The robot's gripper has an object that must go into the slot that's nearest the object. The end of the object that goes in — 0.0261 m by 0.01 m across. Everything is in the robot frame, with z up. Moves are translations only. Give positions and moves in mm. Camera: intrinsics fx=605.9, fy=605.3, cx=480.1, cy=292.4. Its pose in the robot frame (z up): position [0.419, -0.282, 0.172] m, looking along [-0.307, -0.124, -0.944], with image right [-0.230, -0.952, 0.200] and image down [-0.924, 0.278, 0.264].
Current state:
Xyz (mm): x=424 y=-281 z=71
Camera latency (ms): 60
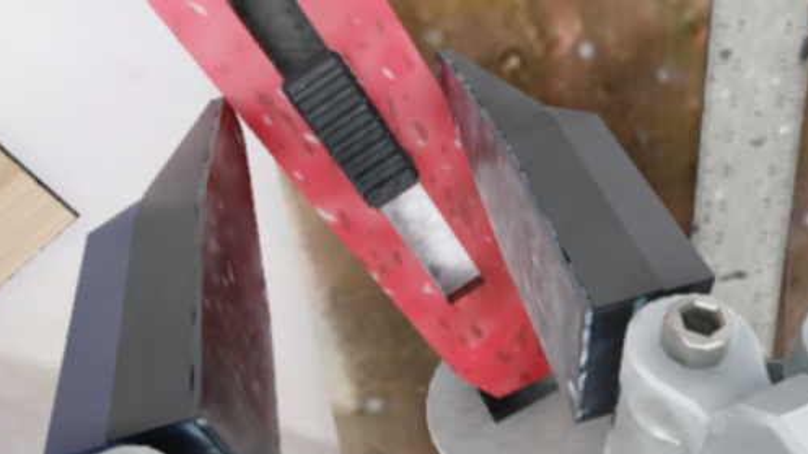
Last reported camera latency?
60 ms
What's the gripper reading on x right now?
424 mm
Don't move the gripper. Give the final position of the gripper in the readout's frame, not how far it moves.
x=424 y=-281 z=71
